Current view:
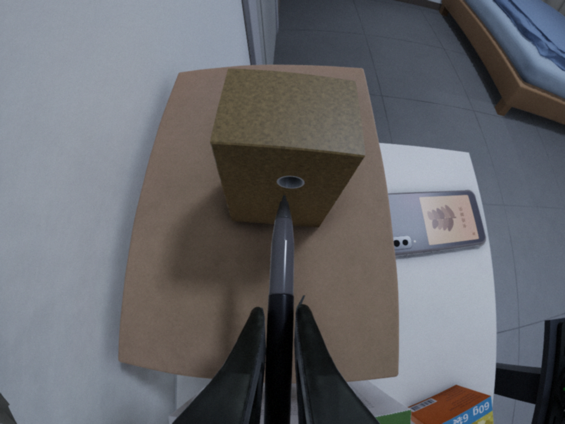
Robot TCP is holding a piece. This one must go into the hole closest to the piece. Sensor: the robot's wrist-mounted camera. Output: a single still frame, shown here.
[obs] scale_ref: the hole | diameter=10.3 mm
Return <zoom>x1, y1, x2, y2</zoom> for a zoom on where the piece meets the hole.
<zoom>220, 140, 330, 250</zoom>
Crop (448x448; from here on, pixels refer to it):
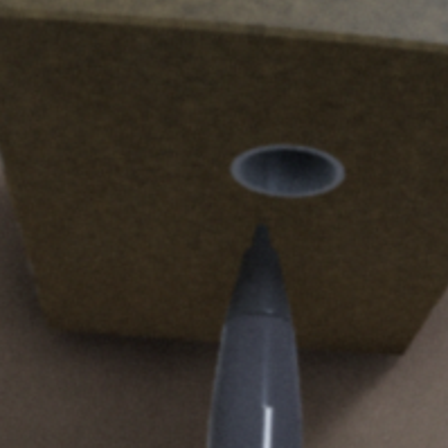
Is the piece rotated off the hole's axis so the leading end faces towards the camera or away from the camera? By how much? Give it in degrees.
away, 3.8°
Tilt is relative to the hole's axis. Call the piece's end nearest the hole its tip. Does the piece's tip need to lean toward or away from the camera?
It needs to lean toward the camera.
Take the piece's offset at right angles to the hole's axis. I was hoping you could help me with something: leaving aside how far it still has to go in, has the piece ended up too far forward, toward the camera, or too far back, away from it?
back
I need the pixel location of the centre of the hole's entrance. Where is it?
(287, 172)
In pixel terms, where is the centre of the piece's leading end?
(261, 223)
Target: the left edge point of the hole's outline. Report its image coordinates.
(238, 169)
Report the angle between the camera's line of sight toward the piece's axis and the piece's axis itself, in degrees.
61.9°
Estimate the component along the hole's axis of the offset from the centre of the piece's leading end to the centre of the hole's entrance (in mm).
4.3 mm
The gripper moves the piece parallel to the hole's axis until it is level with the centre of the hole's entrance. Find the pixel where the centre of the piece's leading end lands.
(263, 187)
